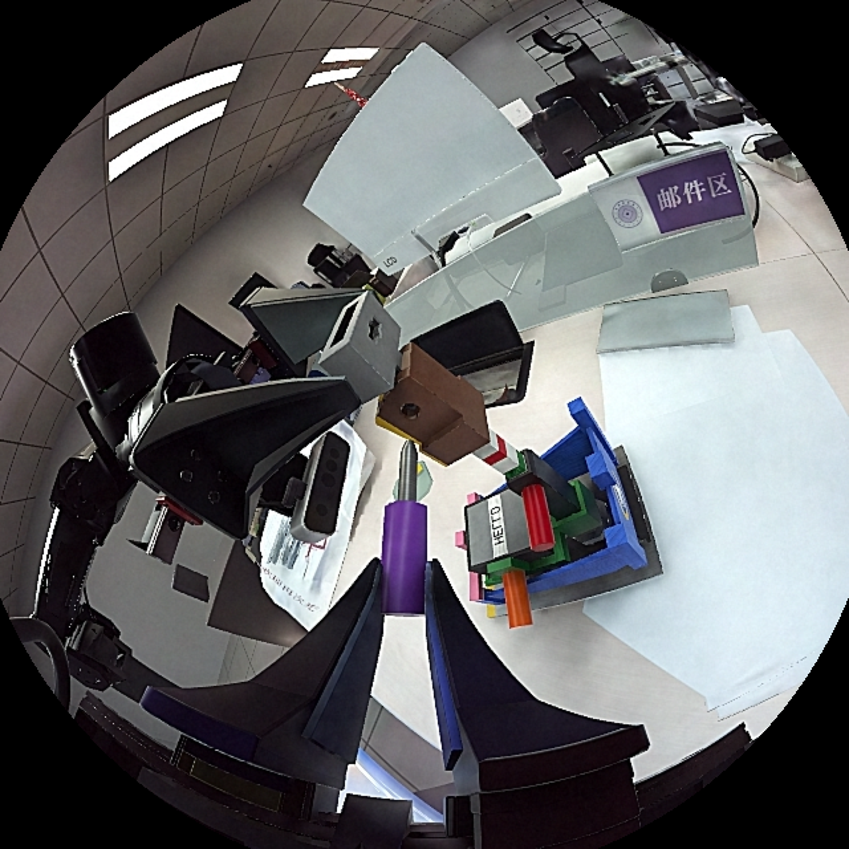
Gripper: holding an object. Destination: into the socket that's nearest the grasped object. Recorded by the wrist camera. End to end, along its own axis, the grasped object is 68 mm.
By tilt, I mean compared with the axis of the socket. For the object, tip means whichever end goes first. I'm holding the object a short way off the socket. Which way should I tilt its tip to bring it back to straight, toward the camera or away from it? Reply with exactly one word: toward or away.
away

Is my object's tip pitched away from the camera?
No.

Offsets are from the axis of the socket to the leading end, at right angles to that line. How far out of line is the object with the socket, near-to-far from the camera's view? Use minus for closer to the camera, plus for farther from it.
+6.7 mm
